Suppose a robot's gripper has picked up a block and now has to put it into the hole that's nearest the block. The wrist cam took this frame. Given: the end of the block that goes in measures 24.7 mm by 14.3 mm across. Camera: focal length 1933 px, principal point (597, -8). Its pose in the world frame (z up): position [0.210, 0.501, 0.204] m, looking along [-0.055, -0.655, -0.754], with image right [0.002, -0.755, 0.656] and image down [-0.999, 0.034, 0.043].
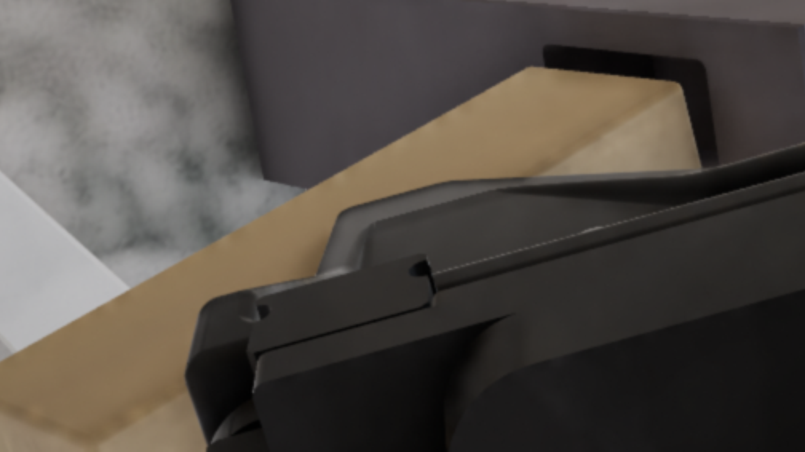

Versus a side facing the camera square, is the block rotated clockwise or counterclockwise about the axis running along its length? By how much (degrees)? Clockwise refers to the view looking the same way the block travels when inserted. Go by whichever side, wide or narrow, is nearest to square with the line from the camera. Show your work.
Across its leading end, its midline runs from (603, 71) to (633, 186)
Square to the camera, that would run from (585, 75) to (651, 183)
So it's rolled about 26° clockwise
So: clockwise, 26 deg
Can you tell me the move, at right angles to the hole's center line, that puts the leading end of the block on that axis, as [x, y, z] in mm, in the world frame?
[-0.7, -0.1, -1.9]
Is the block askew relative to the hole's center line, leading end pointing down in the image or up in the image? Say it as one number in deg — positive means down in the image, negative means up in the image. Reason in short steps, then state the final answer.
Leading end at (618, 129)
50 mm back along its center line: (265, 345)
If it were straight, that would be at (234, 273)
The difference has a component of 78.1 px down in the image
At about 10.52 px/mm, that's 78.1 / 10.52 = 7.4 mm
Its rear end leans asin(7.4 / 50) = 9° that way, so its leading end points up in the image
So: -9
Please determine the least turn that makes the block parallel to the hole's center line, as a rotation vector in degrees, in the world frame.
[-3, -1, -8]
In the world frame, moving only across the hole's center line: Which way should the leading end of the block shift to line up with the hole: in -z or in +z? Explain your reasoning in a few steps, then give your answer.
Move down in the image ≈ 0.0 mm, along [-0.93, -0.19, 0.32]
Move away from the camera ≈ 2.0 mm, along [-0.32, -0.06, -0.95]
z: 0.0 × 0.32 + 2.0 × -0.95 = -1.9 mm
So: -z
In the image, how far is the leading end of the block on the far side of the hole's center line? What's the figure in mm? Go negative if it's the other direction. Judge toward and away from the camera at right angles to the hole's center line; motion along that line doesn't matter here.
-2.0
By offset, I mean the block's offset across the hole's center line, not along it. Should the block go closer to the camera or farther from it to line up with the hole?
Farther
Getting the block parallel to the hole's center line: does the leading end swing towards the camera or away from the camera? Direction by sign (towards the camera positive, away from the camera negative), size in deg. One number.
0
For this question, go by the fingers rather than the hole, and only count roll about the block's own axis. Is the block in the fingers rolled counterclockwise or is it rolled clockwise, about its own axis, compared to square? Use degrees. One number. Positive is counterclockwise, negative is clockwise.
0
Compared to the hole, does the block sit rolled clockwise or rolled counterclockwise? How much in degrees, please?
clockwise, 1 deg
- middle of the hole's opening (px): (629, 125)
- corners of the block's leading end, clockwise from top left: (529, 63), (684, 79), (713, 199), (559, 174)
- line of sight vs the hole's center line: 51 deg
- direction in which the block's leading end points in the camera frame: [0.68, -0.37, 0.63]
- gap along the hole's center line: 3.4 mm
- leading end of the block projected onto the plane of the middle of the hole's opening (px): (640, 121)
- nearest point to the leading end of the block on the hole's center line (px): (608, 133)
